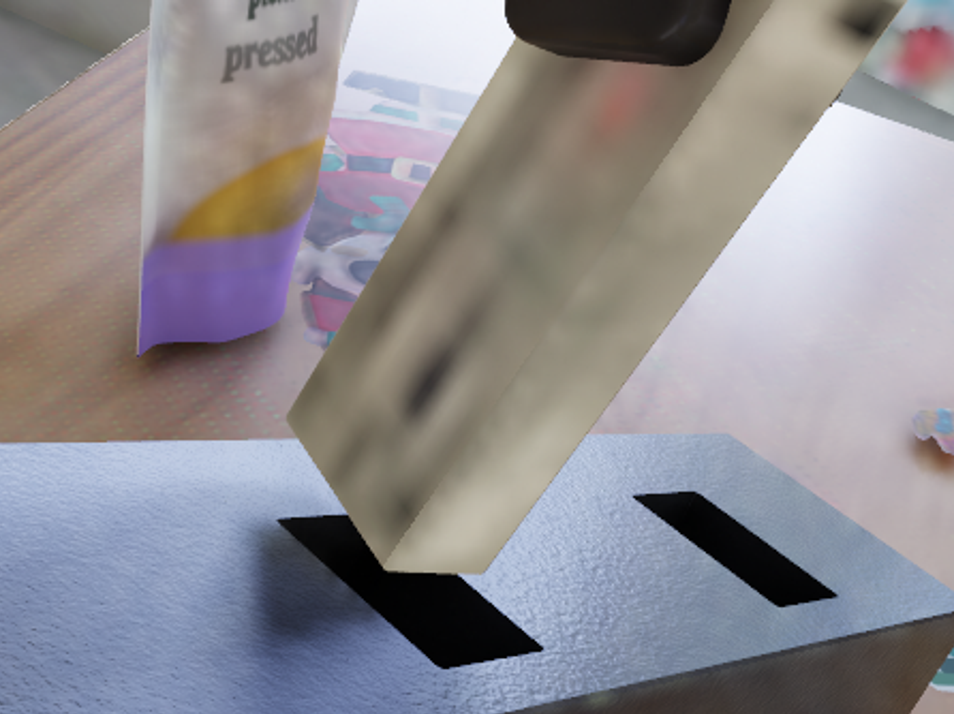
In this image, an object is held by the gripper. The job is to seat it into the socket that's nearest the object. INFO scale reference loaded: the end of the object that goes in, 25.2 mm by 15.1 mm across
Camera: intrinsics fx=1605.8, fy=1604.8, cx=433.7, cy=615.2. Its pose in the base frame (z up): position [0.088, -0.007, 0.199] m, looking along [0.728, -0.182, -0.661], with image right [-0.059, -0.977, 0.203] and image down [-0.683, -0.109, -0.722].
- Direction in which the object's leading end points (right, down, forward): [-0.50, 0.70, 0.51]
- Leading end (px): (382, 497)
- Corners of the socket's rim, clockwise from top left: (273, 518), (383, 511), (547, 650), (441, 670)
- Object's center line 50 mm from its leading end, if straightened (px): (572, 69)
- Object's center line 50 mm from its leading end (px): (633, 114)

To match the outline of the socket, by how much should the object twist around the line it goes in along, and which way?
Anticlockwise, 8°.

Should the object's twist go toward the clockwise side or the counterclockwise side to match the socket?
counterclockwise
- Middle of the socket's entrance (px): (410, 584)

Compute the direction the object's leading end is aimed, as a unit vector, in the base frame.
[-0.08, 0.32, -0.95]

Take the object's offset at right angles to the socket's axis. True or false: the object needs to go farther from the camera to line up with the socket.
False

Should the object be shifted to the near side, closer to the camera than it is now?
Yes

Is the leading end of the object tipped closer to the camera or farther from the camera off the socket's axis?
Farther

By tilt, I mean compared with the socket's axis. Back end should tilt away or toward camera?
away
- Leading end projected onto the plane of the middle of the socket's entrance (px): (366, 533)

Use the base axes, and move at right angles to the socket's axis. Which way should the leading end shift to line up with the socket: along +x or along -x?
-x

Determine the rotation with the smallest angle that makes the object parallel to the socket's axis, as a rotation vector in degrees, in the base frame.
[-6, 8, 3]

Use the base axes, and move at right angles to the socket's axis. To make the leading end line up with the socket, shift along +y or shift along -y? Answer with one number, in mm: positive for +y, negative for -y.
-4.4

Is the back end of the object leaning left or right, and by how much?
Right, 8°
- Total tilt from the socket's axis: 10°
